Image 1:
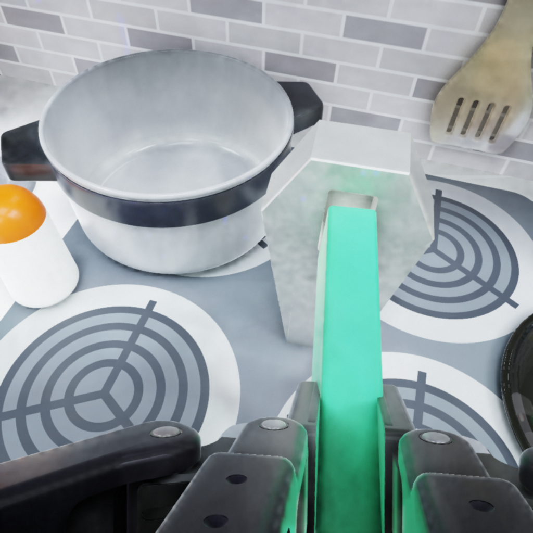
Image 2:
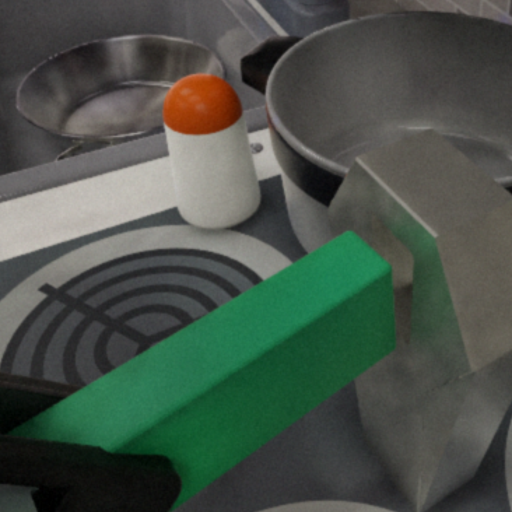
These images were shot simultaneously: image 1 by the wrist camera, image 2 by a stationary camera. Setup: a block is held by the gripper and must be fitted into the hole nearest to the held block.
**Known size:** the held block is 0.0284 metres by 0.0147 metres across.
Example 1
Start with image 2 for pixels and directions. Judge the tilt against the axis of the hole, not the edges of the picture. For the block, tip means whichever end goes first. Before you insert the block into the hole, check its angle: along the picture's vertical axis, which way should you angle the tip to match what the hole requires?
Down

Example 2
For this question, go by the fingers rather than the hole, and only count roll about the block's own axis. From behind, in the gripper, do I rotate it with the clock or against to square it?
against
